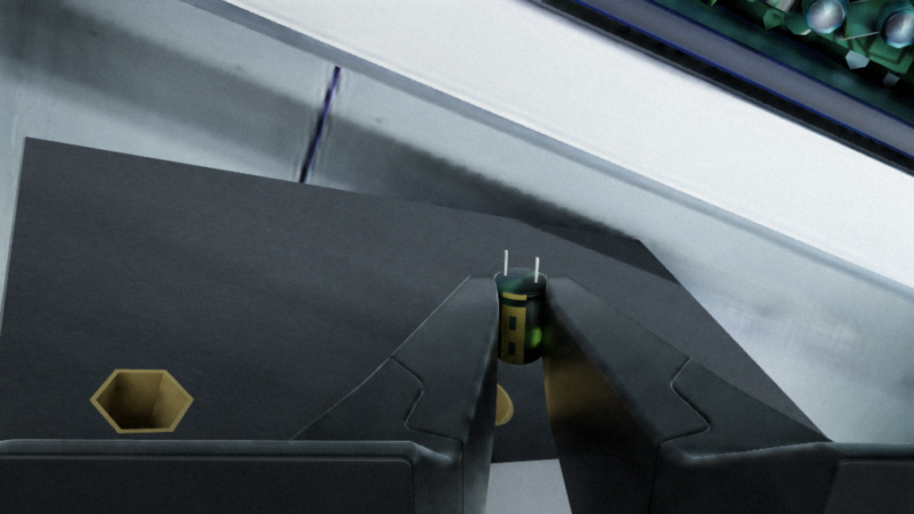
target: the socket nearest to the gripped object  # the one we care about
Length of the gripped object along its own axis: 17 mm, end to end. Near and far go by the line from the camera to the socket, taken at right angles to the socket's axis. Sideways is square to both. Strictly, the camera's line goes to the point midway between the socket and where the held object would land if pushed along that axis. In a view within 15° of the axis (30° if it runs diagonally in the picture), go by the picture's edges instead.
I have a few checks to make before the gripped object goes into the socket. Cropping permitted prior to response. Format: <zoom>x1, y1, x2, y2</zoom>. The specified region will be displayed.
<zoom>370, 164, 720, 514</zoom>
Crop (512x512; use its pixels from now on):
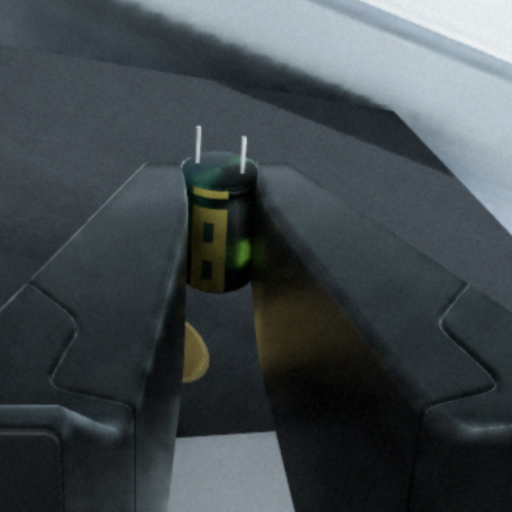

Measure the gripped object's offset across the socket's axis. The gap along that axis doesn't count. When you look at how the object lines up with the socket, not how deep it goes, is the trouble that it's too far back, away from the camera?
No

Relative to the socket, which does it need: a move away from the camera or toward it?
away

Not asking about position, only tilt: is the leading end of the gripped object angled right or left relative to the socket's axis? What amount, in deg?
right, 23 deg

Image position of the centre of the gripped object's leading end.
(215, 274)

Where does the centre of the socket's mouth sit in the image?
(160, 342)

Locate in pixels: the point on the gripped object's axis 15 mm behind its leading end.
(220, 152)

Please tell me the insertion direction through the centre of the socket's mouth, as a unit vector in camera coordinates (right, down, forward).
[-0.40, 0.79, 0.47]

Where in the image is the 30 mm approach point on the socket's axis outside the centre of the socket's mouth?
(276, 148)

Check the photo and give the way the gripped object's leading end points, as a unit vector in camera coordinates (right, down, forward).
[0.00, 0.89, 0.45]

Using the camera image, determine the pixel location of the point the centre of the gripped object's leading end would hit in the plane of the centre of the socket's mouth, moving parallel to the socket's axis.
(156, 372)

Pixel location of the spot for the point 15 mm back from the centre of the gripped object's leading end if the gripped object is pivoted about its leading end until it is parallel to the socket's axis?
(279, 167)
